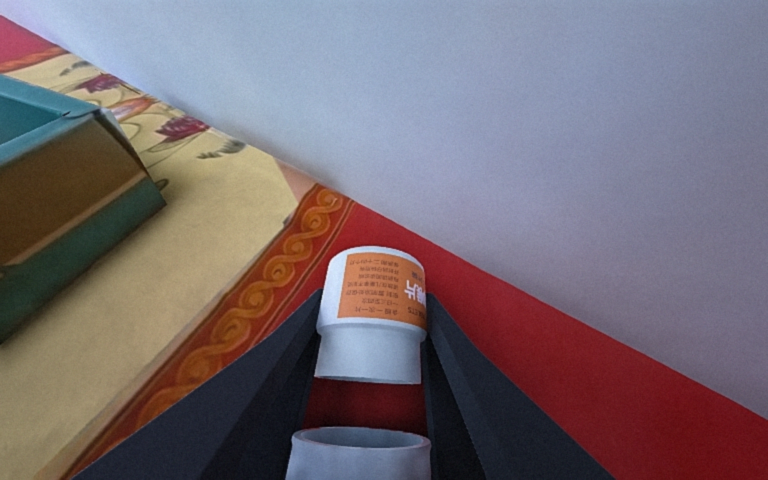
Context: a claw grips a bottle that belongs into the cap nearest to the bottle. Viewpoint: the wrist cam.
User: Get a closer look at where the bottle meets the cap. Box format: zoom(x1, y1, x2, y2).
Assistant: zoom(270, 230, 520, 480)
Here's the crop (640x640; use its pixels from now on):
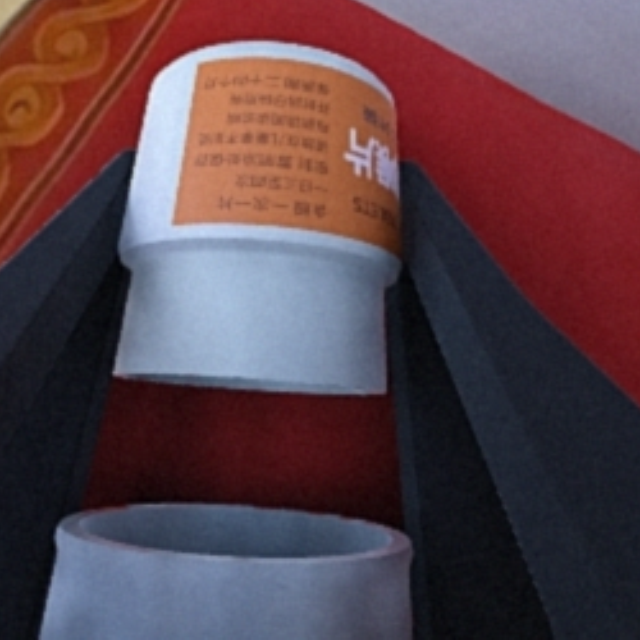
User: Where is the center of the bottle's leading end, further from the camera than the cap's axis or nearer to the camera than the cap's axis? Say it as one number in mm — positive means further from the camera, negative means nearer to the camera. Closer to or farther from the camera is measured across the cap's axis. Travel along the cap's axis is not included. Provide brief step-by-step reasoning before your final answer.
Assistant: Leading end at (250, 384), cap at (237, 526)
Gap along the axis ≈ 14.9 mm
Pushed straight in, it lands at (239, 529)
Its miss has a component of 3.0 px nearer to the camera
Scale that way ≈ 1.3 px/mm
Offset = 3.0 / 1.3 = 2.3 mm
Final answer: -2.3
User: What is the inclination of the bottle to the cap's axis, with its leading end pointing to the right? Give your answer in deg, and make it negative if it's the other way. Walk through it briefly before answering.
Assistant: Leading end at (250, 384)
30 mm back along its center line: (267, 166)
If it were straight, that would be at (266, 166)
The difference has a component of 1.2 px to the right
At about 6.25 px/mm, that's 1.2 / 6.25 = 0.2 mm
Its back end leans asin(0.2 / 30) = 0° that way
Final answer: 0
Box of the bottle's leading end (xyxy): [113, 373, 386, 394]
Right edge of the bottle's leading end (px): (384, 393)
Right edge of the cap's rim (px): (390, 534)
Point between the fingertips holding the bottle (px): (266, 182)
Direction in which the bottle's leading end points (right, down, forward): [-0.05, 0.84, -0.55]
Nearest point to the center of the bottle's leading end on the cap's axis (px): (247, 385)
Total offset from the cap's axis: 2.3 mm
